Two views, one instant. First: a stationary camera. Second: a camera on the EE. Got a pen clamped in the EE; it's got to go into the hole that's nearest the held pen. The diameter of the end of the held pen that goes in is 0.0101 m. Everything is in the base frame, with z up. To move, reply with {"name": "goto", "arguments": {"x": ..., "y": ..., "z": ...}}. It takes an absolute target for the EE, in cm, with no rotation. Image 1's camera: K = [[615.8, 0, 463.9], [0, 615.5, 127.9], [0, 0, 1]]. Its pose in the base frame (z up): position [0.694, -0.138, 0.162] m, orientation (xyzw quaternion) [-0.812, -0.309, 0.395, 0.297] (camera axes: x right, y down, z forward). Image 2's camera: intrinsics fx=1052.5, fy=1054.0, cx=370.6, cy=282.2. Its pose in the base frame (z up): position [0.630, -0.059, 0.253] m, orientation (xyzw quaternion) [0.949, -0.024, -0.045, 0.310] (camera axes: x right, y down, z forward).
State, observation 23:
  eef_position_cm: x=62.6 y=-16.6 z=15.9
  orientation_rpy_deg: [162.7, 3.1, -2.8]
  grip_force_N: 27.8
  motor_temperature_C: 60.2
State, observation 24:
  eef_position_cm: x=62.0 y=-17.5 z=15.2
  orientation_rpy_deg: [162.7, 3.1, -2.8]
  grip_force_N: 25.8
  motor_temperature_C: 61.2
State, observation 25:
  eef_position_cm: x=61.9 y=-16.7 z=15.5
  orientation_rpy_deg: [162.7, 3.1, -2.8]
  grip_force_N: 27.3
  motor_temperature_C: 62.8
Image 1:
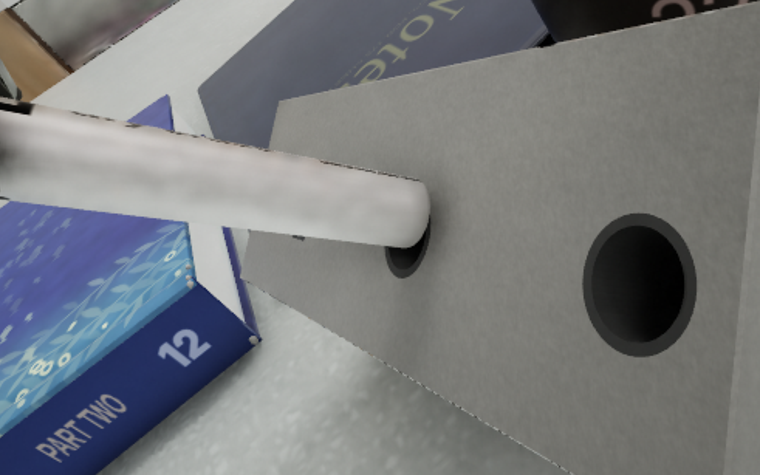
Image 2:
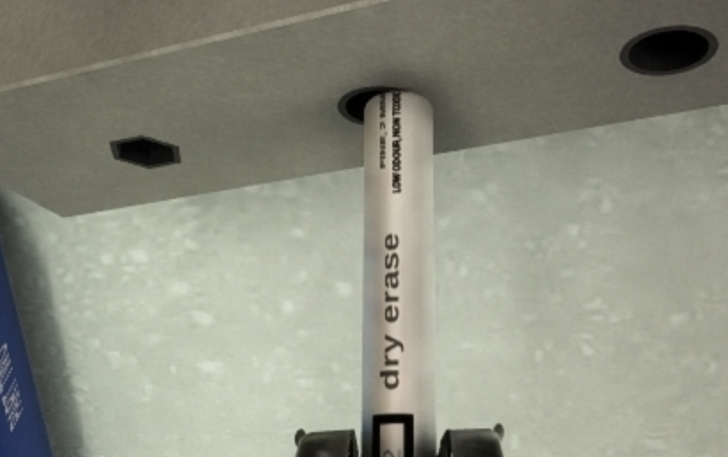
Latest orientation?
[162.7, 3.1, -2.8]

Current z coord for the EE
15.5

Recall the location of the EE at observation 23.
x=62.6 y=-16.6 z=15.9
